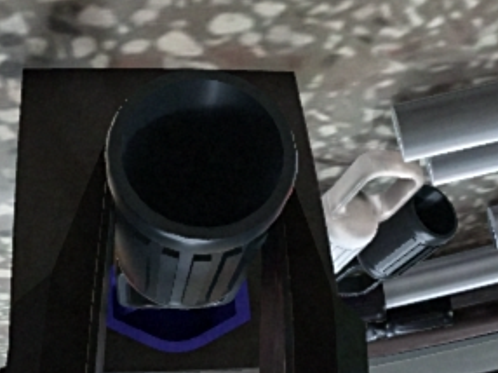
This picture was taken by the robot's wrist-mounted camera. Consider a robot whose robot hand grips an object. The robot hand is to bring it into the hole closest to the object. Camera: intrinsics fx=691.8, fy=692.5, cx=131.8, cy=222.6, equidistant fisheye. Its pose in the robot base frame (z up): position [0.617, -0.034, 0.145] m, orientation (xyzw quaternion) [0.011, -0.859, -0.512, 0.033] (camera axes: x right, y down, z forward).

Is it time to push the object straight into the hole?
No. Swing the object's back end 10 deg to the far side, pivoting on its leading end. Then guide it straight in.
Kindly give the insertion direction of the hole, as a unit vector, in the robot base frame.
[0.00, 1.00, 0.00]
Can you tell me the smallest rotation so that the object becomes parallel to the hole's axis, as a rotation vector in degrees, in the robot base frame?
[9, 0, -4]
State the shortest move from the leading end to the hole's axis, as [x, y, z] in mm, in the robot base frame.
[-0.6, 0.0, -0.2]
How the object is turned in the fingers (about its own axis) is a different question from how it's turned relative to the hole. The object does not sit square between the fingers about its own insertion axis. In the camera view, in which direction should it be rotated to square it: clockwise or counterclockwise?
Clockwise
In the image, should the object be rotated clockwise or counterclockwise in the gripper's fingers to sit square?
clockwise
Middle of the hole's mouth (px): (174,296)
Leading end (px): (173,289)
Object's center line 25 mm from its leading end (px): (179,262)
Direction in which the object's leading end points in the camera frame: [0.01, 0.33, 0.94]
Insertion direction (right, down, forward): [-0.05, 0.48, 0.88]
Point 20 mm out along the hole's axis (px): (183,263)
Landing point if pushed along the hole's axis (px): (171,297)
